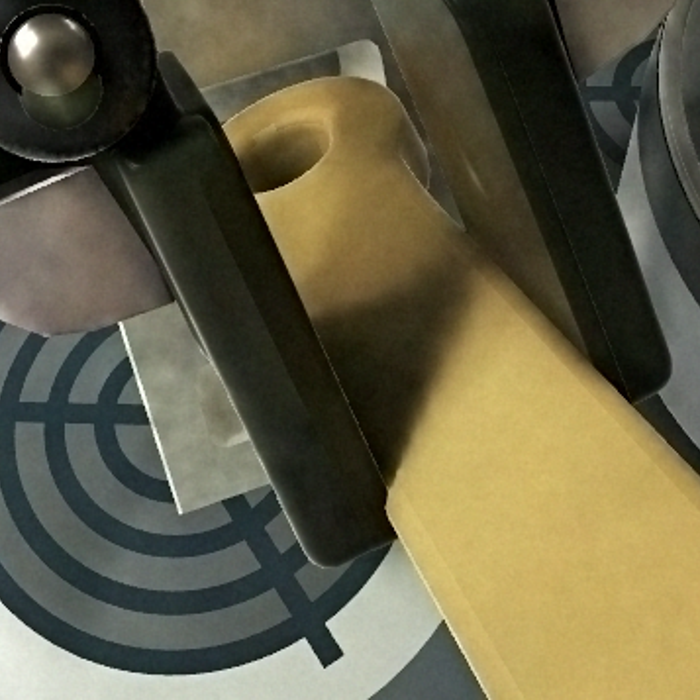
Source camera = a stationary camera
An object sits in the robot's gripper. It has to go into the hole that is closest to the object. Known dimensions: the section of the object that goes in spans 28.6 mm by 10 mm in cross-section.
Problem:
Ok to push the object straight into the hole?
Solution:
No. Turn the object 16° clockwise, as seen from its back end. Then slide it straight in.
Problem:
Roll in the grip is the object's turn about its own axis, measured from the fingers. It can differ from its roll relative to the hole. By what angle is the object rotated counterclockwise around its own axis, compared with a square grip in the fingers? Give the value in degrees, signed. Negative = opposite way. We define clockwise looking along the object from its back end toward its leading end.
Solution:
7
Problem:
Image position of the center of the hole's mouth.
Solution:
(261, 127)
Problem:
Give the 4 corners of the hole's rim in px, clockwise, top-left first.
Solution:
(116, 114), (377, 34), (395, 139), (146, 218)
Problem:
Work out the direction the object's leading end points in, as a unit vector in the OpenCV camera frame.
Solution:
[-0.26, -0.39, 0.89]
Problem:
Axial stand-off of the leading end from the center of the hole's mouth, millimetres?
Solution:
0.4 mm
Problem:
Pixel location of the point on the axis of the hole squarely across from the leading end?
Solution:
(262, 128)
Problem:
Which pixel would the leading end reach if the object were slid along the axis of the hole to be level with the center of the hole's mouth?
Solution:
(260, 132)
